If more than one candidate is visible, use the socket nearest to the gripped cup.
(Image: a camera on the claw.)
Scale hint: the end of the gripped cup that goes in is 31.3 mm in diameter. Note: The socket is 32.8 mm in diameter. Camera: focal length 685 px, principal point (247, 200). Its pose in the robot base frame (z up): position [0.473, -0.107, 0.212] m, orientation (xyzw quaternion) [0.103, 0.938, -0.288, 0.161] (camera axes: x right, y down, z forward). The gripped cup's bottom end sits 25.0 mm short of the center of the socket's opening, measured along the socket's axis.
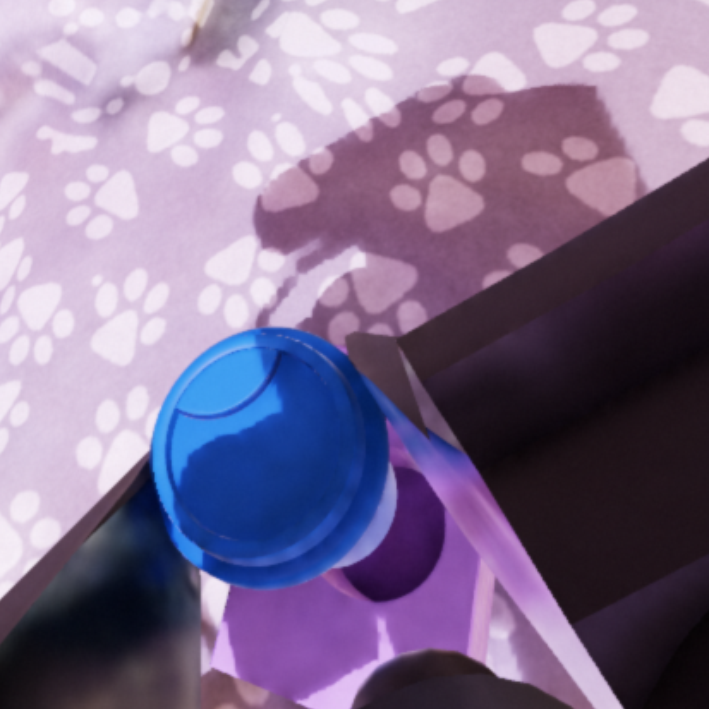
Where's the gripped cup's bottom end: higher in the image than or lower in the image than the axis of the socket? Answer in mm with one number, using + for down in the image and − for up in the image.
-1.4

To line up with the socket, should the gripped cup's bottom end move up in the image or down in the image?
Down

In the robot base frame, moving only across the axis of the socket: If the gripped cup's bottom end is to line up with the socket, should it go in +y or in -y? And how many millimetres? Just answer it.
+y, 1.7 mm

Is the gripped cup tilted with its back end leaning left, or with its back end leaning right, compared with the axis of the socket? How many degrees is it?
0.0°

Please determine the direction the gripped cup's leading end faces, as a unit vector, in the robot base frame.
[0.00, 0.01, -1.00]

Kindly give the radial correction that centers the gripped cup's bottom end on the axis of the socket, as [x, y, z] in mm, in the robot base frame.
[-2.2, 1.7, 0.0]

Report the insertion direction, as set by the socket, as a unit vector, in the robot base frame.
[0.00, 0.00, -1.00]

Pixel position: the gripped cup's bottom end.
(329, 491)

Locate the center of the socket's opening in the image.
(370, 517)

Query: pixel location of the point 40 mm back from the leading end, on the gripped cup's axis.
(259, 444)

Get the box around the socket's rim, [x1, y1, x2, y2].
[300, 442, 445, 601]

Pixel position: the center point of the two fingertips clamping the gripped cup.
(262, 419)

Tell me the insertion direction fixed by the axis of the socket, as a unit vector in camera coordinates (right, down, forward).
[0.36, 0.51, 0.78]

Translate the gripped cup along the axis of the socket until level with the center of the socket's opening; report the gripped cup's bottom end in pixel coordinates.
(359, 511)

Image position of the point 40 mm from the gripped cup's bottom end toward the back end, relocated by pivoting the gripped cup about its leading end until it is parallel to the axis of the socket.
(259, 446)
